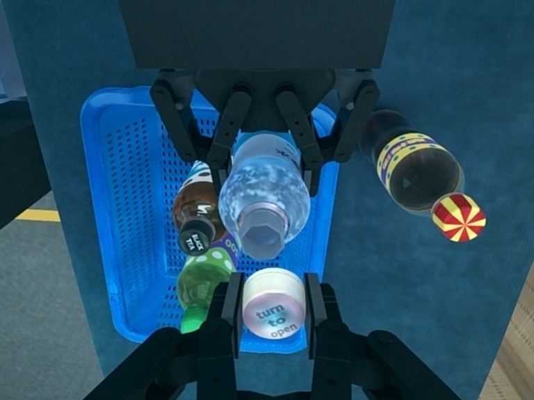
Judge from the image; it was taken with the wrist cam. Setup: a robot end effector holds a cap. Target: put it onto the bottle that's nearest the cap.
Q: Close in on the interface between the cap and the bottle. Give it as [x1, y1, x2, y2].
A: [180, 200, 340, 360]
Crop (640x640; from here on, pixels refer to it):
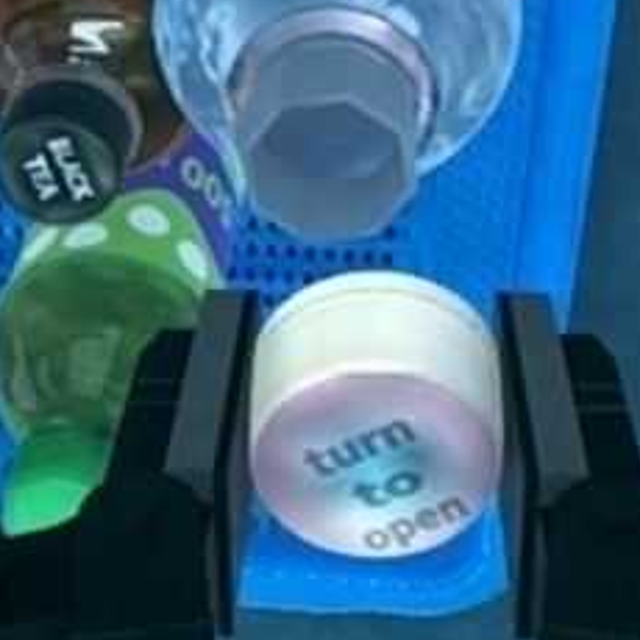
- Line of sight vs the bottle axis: 33°
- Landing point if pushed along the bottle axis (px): (376, 236)
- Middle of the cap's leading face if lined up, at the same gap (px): (320, 299)
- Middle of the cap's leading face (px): (376, 372)
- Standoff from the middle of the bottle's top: 28.8 mm
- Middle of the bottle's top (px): (327, 169)
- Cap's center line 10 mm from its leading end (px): (375, 428)
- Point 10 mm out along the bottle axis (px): (325, 210)
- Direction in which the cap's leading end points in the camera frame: [0.02, -0.44, 0.90]
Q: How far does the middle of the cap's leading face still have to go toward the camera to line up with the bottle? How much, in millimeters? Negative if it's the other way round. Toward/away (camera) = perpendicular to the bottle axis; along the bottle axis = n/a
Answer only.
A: 11.0
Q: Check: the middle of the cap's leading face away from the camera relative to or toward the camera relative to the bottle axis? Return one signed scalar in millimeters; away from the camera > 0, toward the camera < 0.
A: 11.0
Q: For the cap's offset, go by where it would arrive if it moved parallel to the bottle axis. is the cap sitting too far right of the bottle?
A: yes
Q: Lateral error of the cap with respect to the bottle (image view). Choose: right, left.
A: Right
